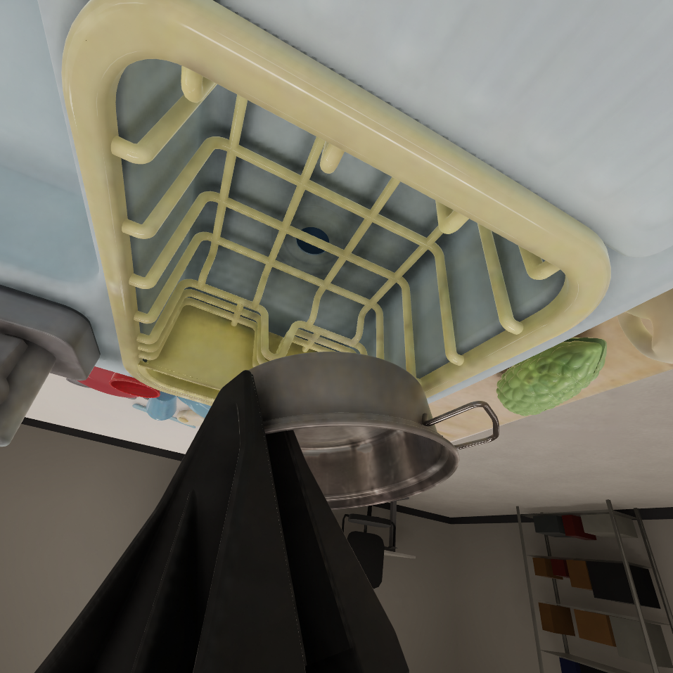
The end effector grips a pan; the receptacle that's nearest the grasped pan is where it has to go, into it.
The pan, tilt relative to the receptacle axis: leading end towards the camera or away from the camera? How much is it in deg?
7° away
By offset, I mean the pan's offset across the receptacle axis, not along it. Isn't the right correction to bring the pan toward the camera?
Yes
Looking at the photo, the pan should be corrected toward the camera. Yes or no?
Yes
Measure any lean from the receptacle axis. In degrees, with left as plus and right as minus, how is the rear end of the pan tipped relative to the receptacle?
-10°
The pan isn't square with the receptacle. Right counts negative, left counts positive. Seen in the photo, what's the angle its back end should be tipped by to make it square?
10°
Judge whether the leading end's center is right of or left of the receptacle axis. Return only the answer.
Right
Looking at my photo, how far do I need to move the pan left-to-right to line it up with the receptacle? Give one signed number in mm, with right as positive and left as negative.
-20.4 mm
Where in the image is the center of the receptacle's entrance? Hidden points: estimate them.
[284, 354]
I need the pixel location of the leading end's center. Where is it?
[321, 409]
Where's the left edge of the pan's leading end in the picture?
[220, 407]
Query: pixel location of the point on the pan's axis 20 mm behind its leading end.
[323, 453]
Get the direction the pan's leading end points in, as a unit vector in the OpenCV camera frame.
[-0.04, -0.80, 0.60]
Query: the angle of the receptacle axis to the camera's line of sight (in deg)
60
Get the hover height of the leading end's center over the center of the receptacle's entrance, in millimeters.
15.3
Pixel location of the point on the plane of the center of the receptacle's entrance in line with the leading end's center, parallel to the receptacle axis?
[325, 379]
